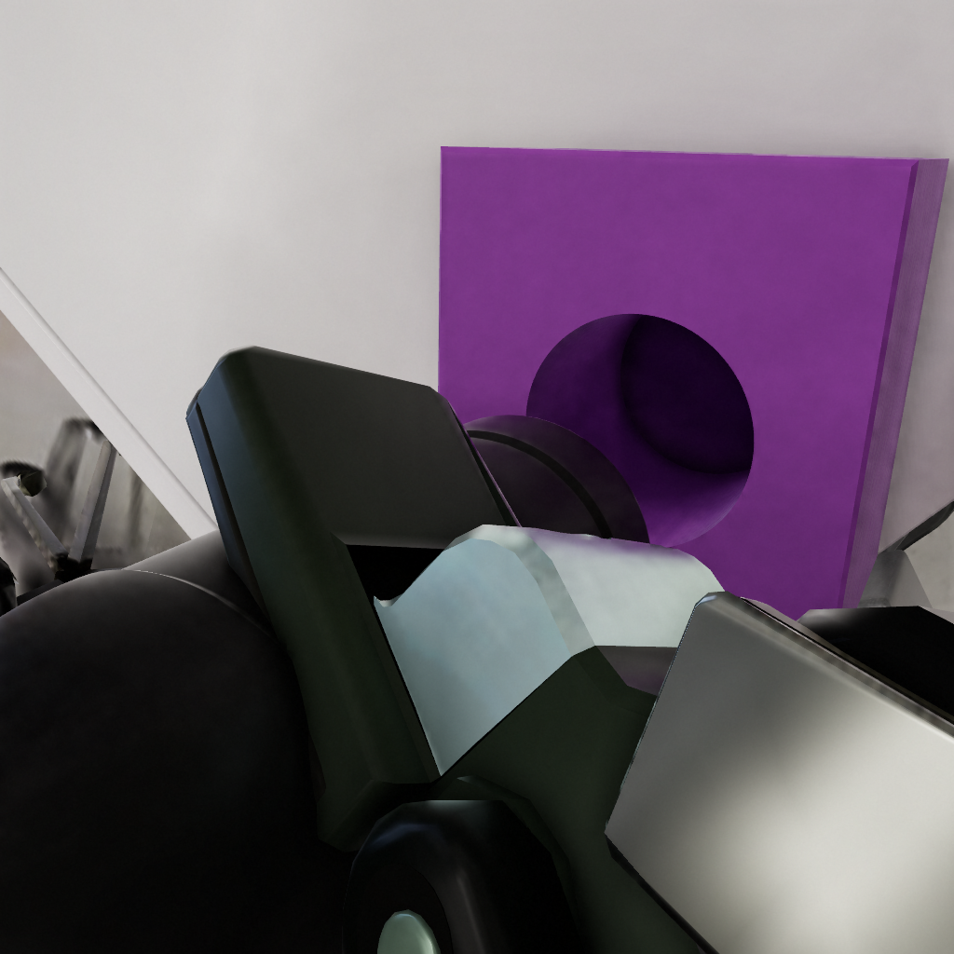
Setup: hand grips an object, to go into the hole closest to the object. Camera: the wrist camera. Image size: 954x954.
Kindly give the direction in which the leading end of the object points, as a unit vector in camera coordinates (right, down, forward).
[0.44, -0.23, 0.87]
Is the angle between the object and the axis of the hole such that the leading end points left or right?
Left
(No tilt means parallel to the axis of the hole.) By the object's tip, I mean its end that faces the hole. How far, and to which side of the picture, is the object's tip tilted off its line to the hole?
3° to the left
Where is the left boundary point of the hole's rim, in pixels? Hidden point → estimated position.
[524, 419]
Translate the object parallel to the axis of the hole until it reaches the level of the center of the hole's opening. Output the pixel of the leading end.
[605, 483]
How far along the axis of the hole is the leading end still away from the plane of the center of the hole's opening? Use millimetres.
25.2 mm
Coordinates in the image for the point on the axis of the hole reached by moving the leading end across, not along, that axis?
[555, 489]
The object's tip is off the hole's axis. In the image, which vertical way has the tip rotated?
Down
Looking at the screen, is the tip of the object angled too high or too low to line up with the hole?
Too low
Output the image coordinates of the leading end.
[525, 544]
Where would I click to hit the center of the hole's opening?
[633, 435]
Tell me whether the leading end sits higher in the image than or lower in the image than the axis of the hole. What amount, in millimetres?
Lower, 7.6 mm
